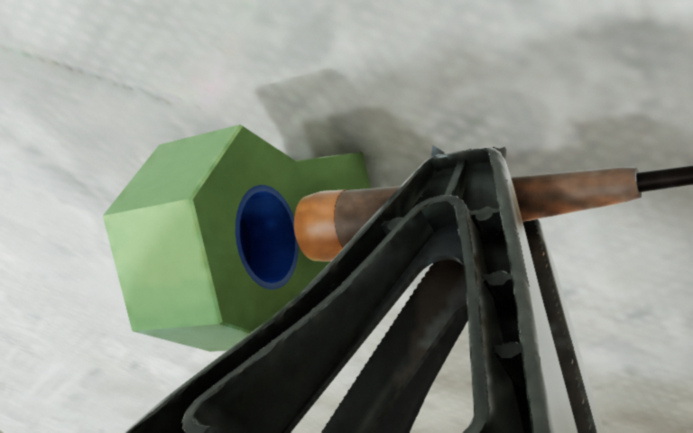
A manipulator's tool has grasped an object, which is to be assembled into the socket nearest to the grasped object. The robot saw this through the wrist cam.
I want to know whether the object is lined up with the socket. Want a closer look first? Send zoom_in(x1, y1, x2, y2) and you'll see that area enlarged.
zoom_in(230, 100, 450, 320)
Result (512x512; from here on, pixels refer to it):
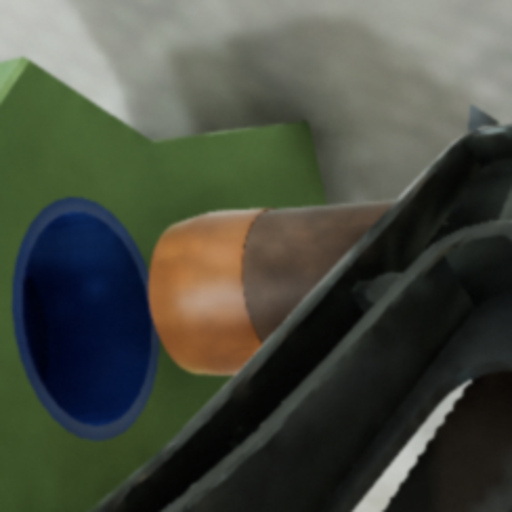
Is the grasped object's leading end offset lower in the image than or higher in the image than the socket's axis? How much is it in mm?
0 mm
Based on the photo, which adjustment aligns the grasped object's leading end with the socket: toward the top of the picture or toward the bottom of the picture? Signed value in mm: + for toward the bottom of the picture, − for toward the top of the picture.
0
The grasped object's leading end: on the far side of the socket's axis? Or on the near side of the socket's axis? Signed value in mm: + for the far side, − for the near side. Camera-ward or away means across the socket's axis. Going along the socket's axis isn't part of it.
+2
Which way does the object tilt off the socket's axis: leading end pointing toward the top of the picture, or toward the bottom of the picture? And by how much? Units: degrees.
1° up
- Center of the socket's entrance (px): (90, 318)
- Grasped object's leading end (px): (174, 300)
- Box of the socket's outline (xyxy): [22, 211, 151, 425]
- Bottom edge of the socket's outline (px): (106, 424)
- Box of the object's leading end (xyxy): [133, 229, 213, 370]
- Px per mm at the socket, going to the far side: 6.9
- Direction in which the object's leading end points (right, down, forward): [-0.86, 0.12, 0.50]
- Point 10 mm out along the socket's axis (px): (187, 303)
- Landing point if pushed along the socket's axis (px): (101, 311)
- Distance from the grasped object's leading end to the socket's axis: 2 mm
